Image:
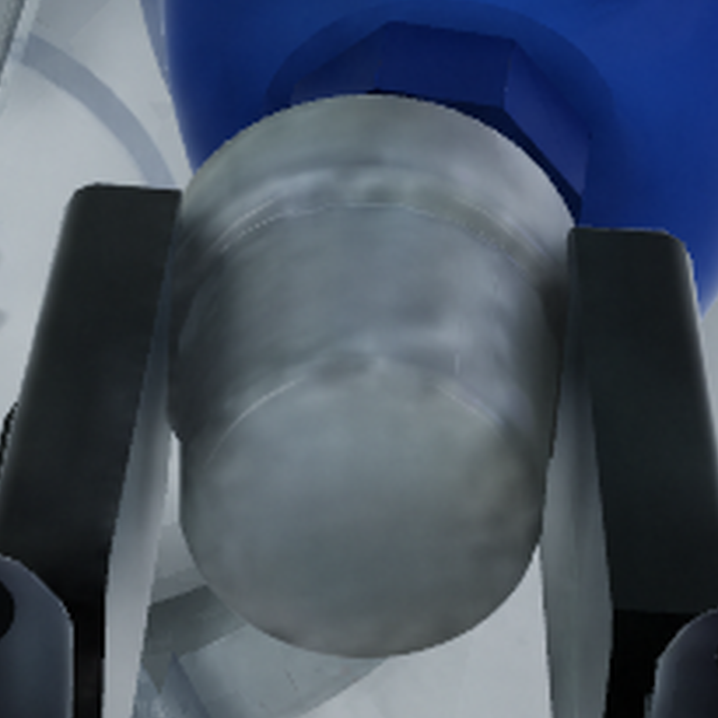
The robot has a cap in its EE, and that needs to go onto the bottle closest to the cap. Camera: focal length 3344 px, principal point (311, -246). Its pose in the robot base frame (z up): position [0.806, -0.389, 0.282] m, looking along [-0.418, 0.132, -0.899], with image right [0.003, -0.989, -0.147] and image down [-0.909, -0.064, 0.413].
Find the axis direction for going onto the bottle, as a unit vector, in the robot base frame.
[0.00, 0.00, -1.00]

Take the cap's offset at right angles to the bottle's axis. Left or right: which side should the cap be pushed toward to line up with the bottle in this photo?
right

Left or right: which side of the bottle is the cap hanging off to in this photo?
left

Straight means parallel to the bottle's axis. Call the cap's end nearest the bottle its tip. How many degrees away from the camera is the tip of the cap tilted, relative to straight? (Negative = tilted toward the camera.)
2°

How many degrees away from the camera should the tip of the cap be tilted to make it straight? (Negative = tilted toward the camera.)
-2°

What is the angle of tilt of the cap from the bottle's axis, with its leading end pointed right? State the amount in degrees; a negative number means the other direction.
-6

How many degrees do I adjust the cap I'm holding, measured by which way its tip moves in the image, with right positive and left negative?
6°

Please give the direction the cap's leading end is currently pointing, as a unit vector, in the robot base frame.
[-0.01, 0.11, -0.99]

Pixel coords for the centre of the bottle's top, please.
(420, 228)

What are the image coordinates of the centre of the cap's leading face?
(371, 275)

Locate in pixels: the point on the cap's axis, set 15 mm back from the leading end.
(366, 425)

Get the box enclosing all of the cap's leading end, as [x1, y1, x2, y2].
[160, 90, 584, 450]

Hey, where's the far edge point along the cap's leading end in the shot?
(333, 447)

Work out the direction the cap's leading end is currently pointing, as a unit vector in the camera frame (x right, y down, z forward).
[0.03, -0.41, 0.91]

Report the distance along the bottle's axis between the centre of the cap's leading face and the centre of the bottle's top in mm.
5 mm

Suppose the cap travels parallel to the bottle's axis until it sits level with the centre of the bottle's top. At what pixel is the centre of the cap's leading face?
(383, 226)

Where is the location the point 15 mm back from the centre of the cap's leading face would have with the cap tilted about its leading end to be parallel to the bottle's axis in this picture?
(335, 426)

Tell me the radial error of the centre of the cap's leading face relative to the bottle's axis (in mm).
2 mm
